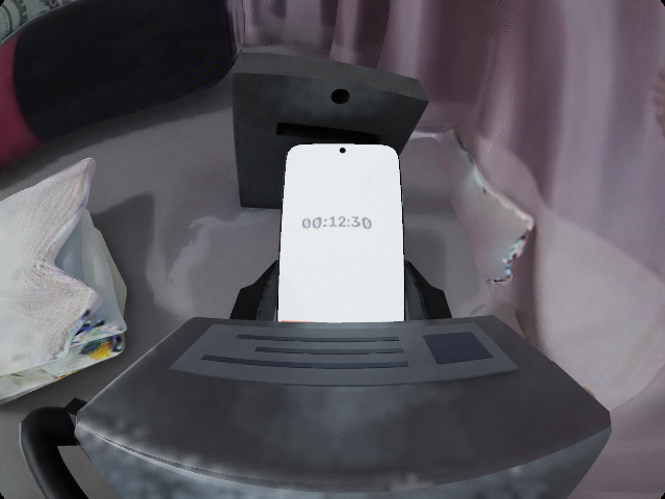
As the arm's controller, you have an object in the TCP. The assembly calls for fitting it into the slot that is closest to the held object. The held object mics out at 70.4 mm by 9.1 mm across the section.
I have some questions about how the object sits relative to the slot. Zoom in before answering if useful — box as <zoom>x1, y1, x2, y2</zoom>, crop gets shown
<zoom>150, 0, 510, 360</zoom>
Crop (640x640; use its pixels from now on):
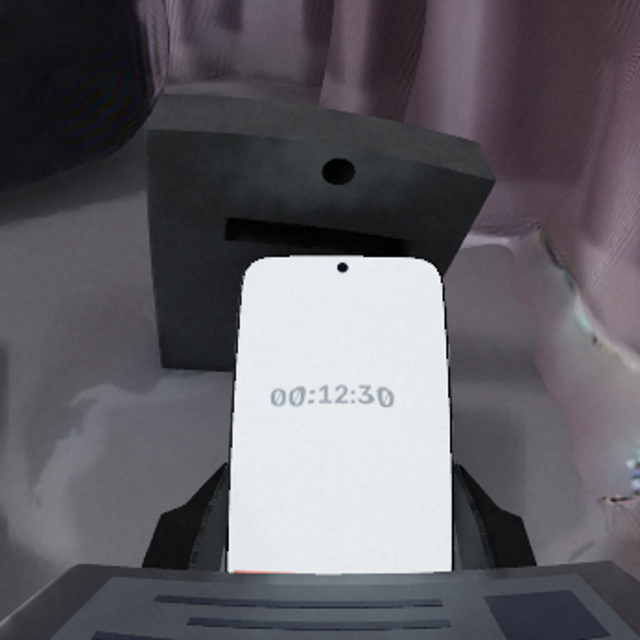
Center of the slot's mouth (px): (320, 238)
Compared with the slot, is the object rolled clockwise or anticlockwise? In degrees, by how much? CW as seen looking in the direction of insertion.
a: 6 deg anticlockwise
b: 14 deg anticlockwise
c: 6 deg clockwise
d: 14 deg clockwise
b
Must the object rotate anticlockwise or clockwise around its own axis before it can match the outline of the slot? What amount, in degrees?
Clockwise, 14 deg
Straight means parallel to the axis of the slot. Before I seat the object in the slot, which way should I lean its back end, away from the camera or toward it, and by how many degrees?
Toward the camera, by 16 degrees.
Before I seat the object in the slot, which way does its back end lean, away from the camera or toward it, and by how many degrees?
Away from the camera, by 16 degrees.
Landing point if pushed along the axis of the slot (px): (339, 230)
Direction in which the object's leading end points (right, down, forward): [0.02, -0.98, 0.18]
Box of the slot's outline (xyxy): [223, 217, 414, 262]
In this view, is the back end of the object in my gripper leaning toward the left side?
Yes
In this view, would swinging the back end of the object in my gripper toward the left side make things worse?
Yes
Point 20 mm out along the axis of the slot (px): (322, 275)
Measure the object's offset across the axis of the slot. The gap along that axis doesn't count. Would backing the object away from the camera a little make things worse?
No
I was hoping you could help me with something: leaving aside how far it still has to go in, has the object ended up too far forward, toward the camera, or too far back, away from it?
forward
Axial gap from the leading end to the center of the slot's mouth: 16.4 mm
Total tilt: 16 deg
